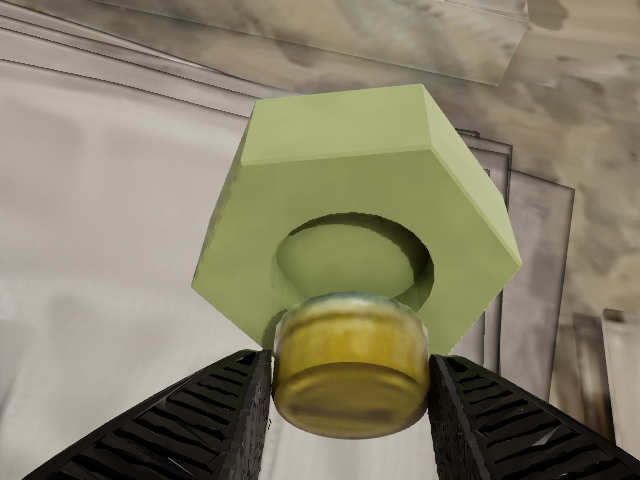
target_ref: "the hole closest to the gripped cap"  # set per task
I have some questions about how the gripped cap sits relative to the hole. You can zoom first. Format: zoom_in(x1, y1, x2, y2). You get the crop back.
zoom_in(100, 130, 450, 480)
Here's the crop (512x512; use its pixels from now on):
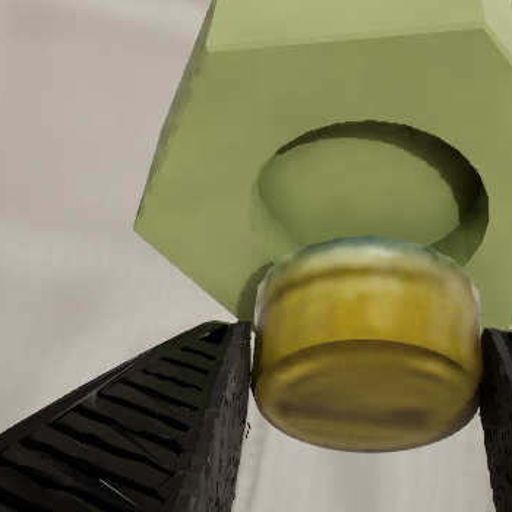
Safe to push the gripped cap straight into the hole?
No. Swing the gripped cap's rear end 7.5 deg to the near side, pivoting on its leading end. Shift the gripped cap 4.6 mm to the near side. Then push it straight in.
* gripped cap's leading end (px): (367, 305)
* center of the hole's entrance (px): (367, 216)
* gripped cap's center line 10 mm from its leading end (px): (366, 374)
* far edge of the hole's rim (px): (366, 299)
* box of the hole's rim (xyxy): [247, 120, 489, 299]
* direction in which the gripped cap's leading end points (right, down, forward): [0.03, -0.73, 0.69]
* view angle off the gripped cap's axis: 55.2 deg
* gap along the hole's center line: 11.7 mm
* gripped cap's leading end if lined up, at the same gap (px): (366, 280)
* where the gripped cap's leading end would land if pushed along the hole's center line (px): (368, 241)
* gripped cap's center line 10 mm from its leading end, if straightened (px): (366, 368)
